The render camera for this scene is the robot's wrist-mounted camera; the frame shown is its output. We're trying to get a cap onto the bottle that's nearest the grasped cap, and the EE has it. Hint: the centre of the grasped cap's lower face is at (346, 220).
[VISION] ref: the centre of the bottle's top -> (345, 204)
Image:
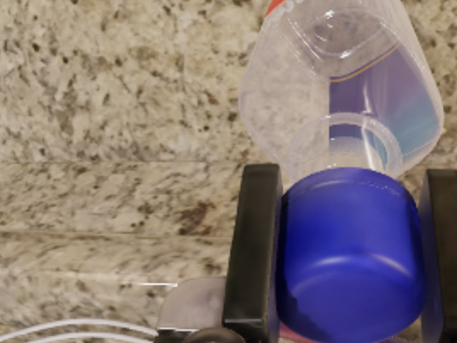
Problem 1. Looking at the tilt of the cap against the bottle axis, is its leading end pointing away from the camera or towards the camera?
Towards
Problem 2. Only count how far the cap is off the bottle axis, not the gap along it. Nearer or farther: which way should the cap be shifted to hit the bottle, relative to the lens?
Farther
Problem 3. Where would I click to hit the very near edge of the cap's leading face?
(345, 165)
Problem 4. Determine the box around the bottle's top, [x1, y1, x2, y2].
[296, 162, 394, 241]
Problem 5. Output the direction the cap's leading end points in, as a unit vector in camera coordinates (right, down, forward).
[-0.01, -0.72, 0.70]
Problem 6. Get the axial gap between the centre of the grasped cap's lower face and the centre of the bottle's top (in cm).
2.2 cm
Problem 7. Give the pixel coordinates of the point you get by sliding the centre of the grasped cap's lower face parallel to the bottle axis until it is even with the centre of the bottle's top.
(345, 166)
